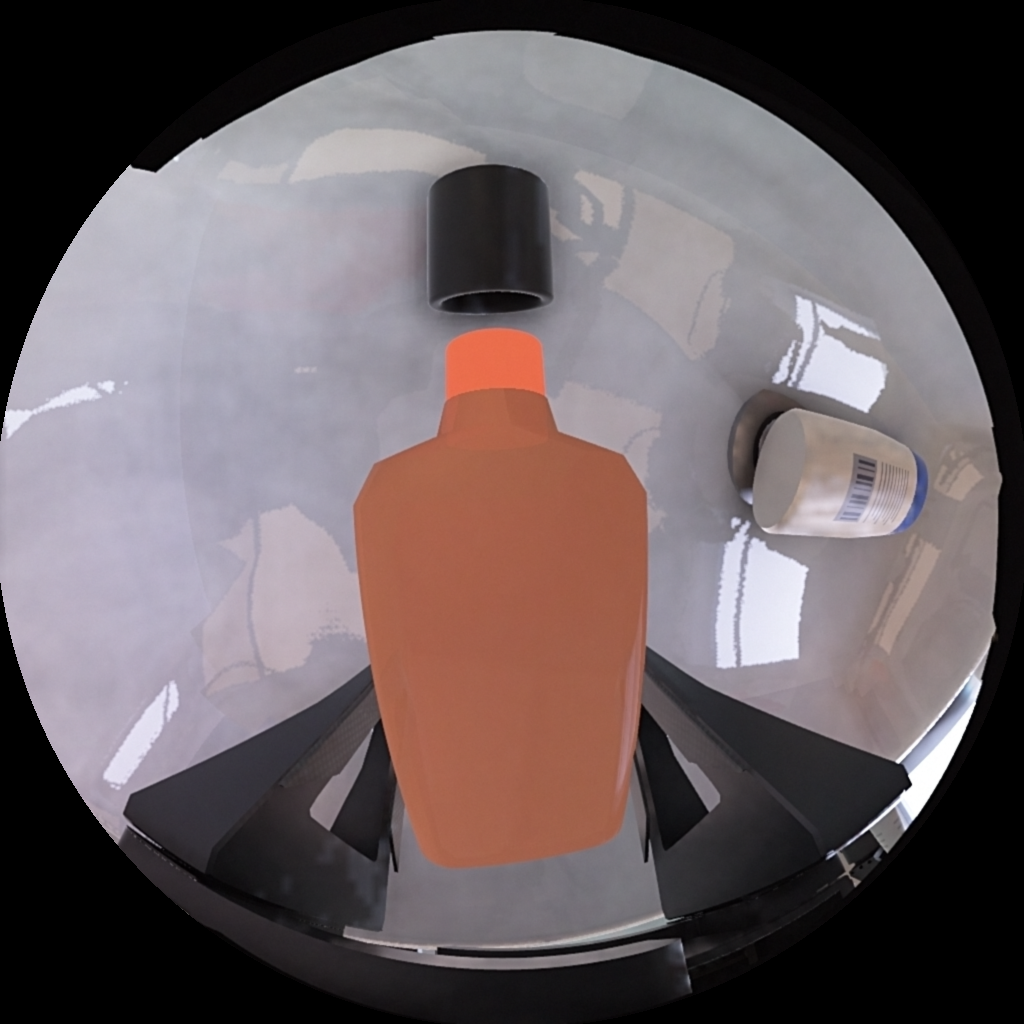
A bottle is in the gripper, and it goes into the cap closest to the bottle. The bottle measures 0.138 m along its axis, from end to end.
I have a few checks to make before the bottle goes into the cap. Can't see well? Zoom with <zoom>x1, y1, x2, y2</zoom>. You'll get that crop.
<zoom>320, 140, 860, 680</zoom>
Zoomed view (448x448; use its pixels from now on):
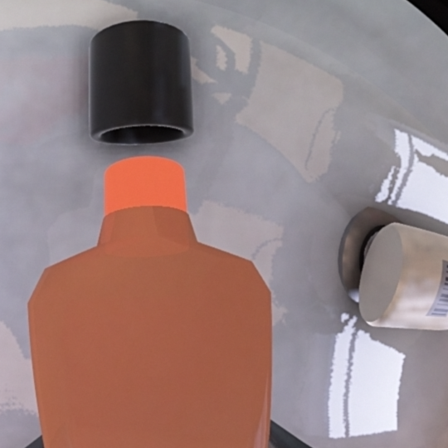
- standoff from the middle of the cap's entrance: 12.2 mm
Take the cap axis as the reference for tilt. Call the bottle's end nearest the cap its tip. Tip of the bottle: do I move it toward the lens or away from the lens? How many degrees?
Toward the lens, 20°
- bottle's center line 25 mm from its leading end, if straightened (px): (147, 257)
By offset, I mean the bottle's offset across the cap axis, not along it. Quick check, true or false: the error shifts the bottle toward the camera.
True
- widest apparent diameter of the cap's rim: 83 px
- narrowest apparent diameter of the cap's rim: 17 px
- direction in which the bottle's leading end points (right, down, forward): [-0.05, -1.00, -0.02]
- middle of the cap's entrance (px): (142, 136)
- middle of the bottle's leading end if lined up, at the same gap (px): (143, 174)
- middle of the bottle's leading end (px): (144, 174)
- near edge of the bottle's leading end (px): (143, 156)
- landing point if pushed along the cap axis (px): (142, 134)
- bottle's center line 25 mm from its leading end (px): (147, 257)
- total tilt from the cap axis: 20 degrees
